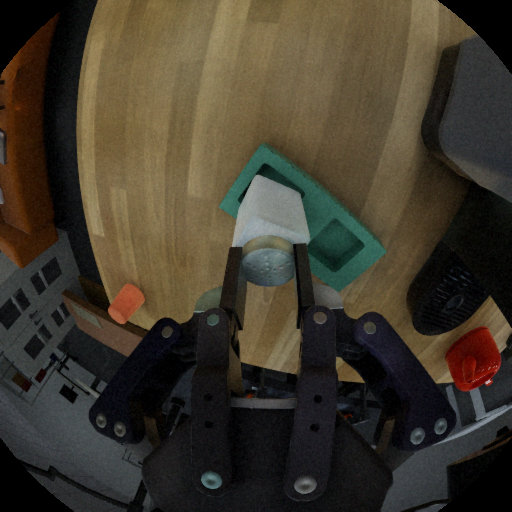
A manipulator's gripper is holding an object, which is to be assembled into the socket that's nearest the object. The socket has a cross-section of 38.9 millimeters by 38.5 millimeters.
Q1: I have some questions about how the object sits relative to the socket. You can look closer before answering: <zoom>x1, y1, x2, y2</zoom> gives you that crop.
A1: <zoom>170, 140, 360, 330</zoom>
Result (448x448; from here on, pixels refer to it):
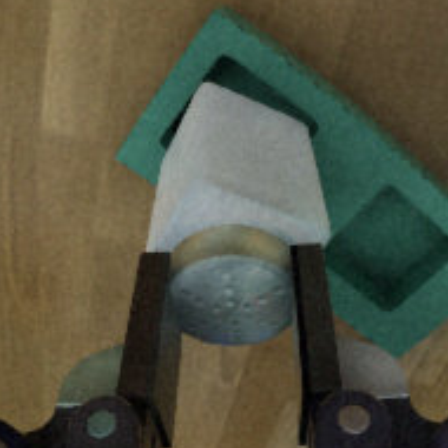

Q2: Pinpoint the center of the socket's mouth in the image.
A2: (237, 134)

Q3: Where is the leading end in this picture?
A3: (232, 144)

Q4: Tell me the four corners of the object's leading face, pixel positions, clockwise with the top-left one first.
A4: (202, 76), (309, 123), (256, 203), (159, 166)

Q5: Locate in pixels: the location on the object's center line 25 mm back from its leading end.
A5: (232, 193)

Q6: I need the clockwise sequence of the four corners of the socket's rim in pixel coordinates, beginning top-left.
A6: (222, 51), (322, 126), (250, 210), (156, 143)

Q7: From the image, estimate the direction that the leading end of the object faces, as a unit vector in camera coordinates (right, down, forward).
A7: [0.04, -0.73, 0.68]

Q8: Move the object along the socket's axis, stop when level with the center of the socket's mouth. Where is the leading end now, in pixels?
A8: (234, 139)

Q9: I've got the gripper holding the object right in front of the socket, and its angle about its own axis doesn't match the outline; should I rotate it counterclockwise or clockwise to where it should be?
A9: Rotate it 9° clockwise.

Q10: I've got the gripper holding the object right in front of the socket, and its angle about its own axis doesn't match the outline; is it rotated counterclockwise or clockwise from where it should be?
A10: It's rotated 9° counterclockwise from where it should be.

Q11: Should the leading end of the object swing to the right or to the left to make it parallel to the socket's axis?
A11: Right

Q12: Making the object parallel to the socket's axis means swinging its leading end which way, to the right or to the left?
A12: Right

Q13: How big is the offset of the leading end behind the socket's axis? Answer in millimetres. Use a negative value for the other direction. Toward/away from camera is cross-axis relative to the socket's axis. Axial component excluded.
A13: 2

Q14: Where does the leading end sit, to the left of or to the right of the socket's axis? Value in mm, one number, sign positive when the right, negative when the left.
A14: 0

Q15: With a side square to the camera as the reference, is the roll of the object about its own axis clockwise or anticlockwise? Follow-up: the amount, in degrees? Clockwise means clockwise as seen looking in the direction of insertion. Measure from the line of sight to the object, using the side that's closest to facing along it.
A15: 26° clockwise

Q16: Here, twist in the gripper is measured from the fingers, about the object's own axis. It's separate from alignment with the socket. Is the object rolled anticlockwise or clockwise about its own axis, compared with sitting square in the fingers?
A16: Clockwise

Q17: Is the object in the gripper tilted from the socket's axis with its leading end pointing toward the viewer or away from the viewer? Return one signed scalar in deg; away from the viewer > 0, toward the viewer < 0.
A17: -10
